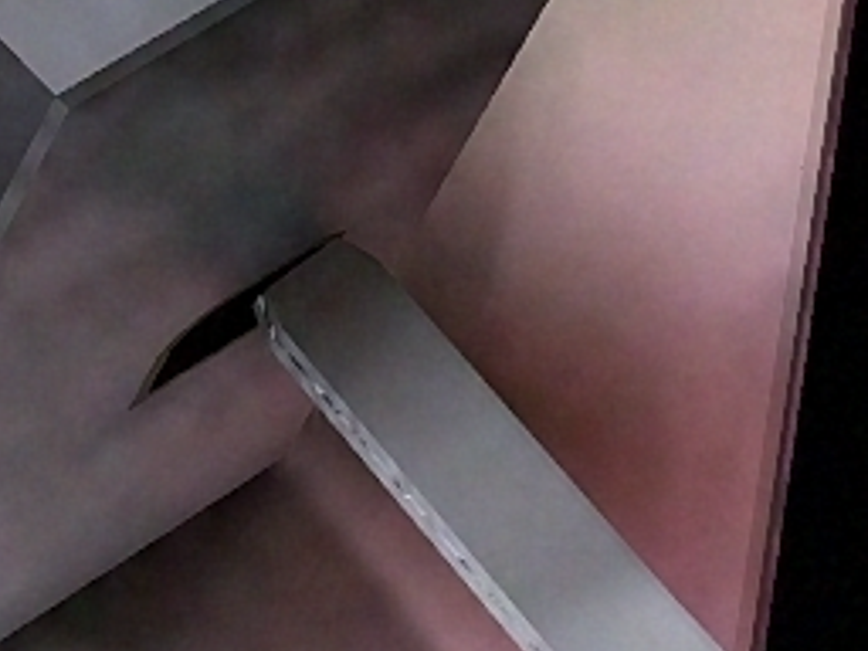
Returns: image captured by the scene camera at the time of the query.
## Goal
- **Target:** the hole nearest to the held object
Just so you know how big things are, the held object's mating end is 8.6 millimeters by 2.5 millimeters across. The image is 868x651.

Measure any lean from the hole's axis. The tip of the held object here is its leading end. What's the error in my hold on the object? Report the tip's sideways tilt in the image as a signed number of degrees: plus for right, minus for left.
3°
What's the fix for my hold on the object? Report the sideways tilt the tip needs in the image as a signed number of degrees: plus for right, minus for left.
-3°
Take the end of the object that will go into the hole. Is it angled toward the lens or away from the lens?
Toward the lens
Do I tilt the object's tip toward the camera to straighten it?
No.
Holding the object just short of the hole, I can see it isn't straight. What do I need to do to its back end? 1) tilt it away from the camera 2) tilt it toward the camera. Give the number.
2
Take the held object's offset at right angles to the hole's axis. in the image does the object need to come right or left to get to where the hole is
left
